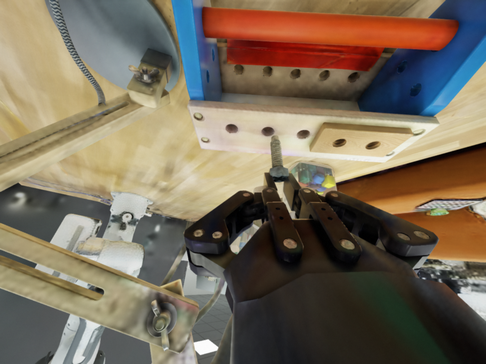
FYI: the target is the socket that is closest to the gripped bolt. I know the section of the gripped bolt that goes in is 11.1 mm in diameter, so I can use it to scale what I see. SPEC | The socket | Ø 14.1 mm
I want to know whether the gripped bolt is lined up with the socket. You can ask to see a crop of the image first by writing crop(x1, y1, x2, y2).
crop(220, 100, 320, 200)
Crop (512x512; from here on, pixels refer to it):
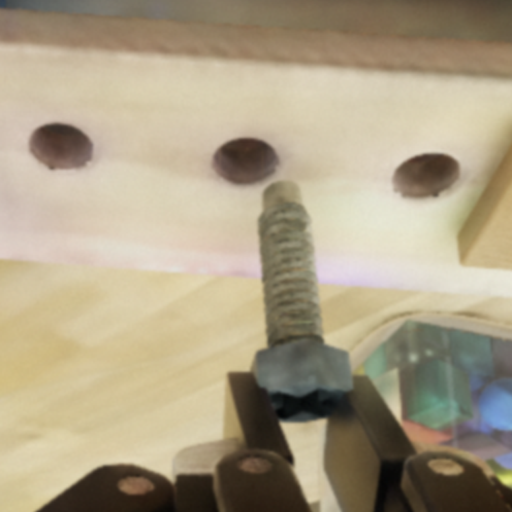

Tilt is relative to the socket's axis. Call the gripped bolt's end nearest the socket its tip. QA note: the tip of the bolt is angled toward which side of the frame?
Left

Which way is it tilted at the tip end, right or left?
left

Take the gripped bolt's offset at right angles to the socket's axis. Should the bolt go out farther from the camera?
No

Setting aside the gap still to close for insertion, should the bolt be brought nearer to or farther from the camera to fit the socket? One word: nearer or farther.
nearer

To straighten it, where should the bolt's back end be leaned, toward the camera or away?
It should be leaned toward the camera.

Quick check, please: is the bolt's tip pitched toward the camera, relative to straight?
Yes
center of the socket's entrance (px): (244, 162)
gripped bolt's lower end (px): (281, 191)
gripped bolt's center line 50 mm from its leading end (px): (300, 400)
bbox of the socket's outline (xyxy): [212, 138, 277, 184]
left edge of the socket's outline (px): (212, 163)
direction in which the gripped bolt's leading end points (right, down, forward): [0.00, -0.92, 0.40]
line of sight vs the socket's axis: 47.3°
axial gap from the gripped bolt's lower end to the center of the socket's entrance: 6.8 mm
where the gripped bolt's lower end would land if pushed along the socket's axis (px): (281, 167)
